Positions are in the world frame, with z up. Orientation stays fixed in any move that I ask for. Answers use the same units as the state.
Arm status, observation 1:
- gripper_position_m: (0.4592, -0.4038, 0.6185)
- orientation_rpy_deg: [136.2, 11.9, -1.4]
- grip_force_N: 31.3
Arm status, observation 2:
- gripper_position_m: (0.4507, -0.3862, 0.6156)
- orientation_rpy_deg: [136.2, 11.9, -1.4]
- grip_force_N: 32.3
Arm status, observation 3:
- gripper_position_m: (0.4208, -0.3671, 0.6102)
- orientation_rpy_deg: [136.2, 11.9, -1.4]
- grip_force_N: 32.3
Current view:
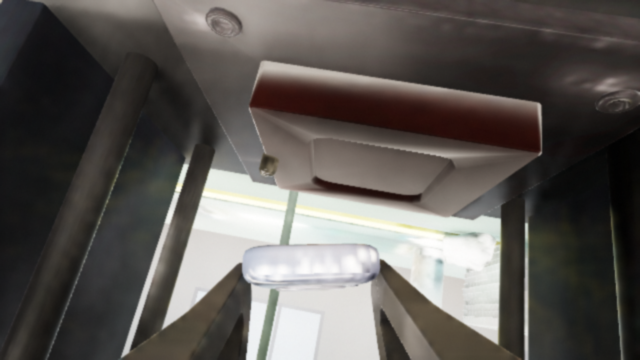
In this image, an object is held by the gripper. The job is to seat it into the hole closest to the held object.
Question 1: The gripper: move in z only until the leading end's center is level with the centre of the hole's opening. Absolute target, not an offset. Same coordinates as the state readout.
(0.4208, -0.3671, 0.5779)
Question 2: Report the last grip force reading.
32.3 N
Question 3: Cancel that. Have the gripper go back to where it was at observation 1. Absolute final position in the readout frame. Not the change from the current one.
(0.4592, -0.4038, 0.6185)
